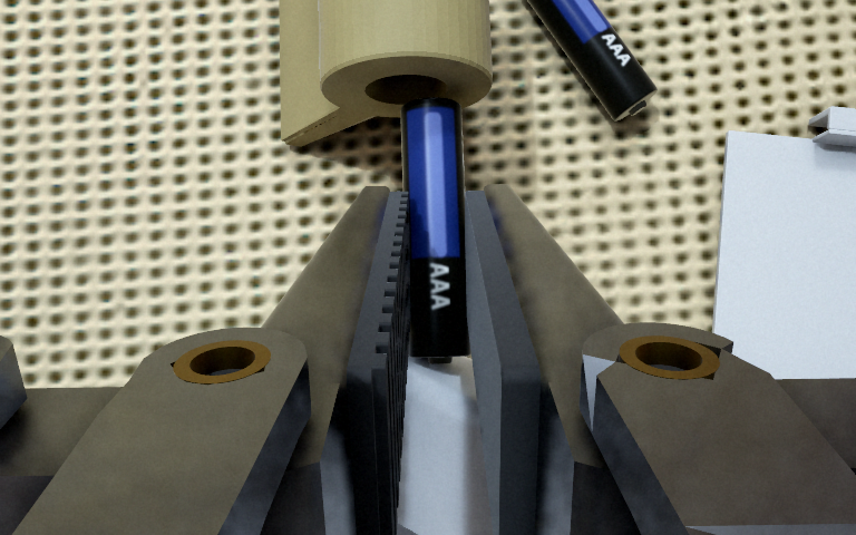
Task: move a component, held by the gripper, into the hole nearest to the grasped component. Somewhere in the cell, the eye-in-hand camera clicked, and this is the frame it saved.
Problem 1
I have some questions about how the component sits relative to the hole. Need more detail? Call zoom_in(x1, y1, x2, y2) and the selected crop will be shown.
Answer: zoom_in(240, 60, 550, 370)
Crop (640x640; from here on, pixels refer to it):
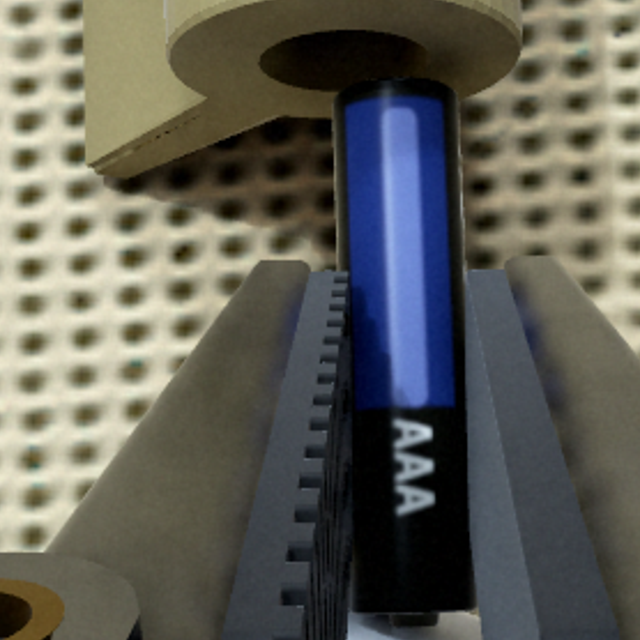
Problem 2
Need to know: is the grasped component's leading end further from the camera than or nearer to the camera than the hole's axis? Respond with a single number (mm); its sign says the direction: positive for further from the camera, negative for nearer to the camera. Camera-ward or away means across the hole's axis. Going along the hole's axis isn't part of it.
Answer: 1.9
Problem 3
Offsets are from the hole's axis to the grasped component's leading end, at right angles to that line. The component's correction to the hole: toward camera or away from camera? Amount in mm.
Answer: Toward camera, 1.9 mm.
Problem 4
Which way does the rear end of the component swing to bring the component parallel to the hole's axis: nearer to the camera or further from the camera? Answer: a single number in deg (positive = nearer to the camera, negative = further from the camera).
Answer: -1
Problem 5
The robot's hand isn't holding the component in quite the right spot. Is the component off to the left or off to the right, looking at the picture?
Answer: It's off to the right.
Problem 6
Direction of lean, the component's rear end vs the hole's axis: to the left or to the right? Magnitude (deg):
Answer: 0 deg
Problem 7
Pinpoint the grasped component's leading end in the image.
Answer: (395,93)
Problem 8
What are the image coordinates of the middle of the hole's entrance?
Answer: (345,62)
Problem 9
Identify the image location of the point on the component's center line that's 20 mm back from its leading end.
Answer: (403,328)
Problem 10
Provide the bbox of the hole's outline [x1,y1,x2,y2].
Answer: [258, 29, 431, 91]
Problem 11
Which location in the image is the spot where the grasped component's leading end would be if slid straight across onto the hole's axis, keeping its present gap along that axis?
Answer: (345,87)
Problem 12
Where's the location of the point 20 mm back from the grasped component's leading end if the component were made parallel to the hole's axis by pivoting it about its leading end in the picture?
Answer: (403,329)
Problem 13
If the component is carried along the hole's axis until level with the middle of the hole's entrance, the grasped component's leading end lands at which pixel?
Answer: (394,69)
